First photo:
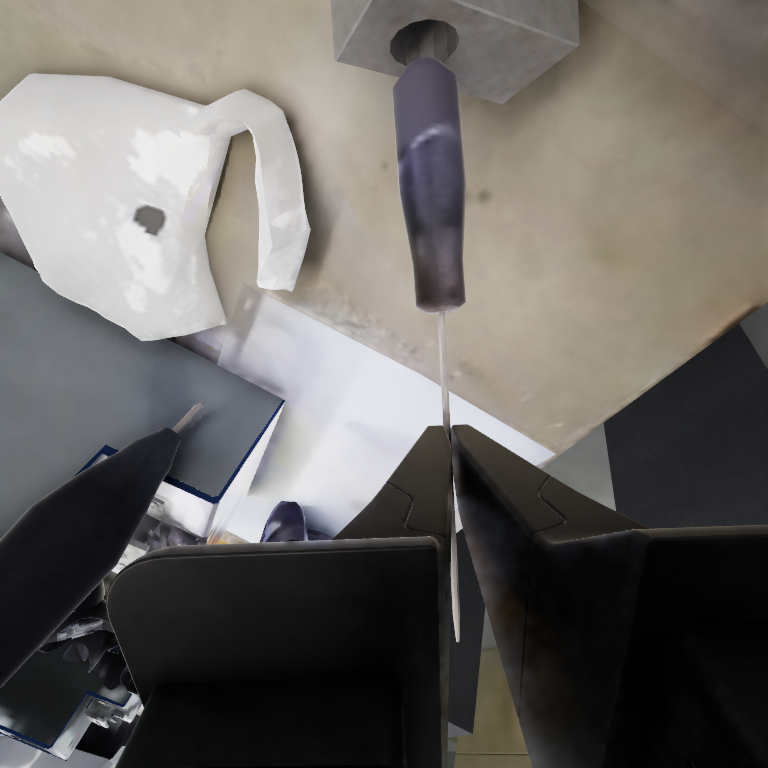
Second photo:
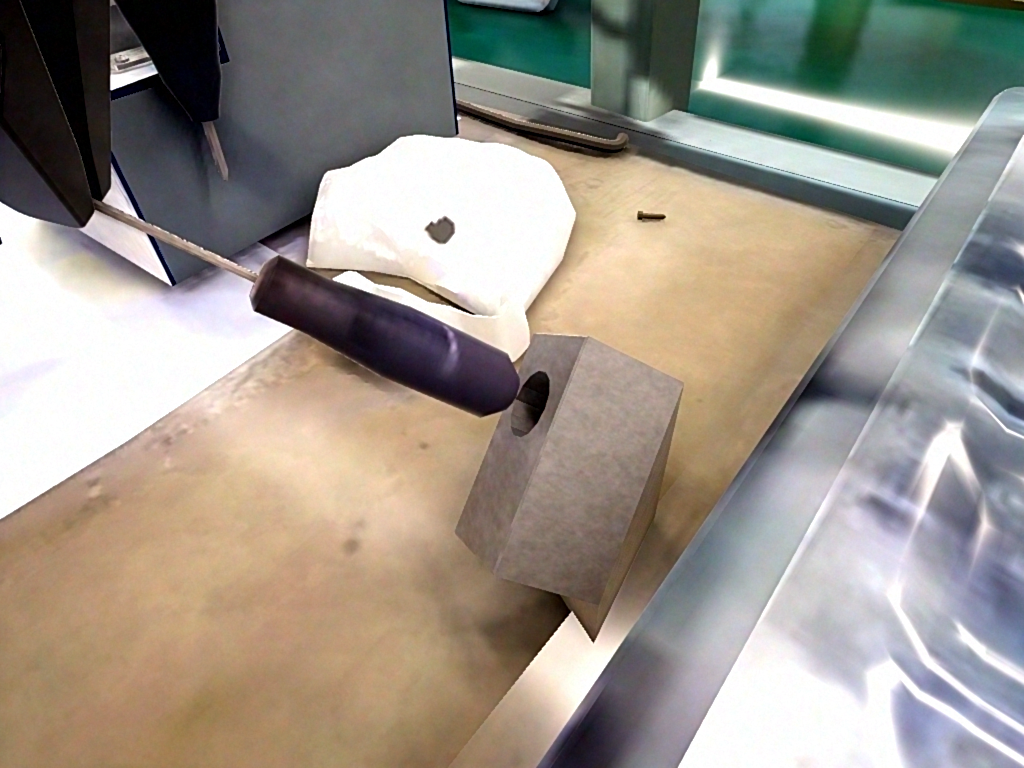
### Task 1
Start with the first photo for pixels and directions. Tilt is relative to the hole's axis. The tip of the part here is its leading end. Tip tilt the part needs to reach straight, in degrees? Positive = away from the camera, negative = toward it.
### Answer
-4°
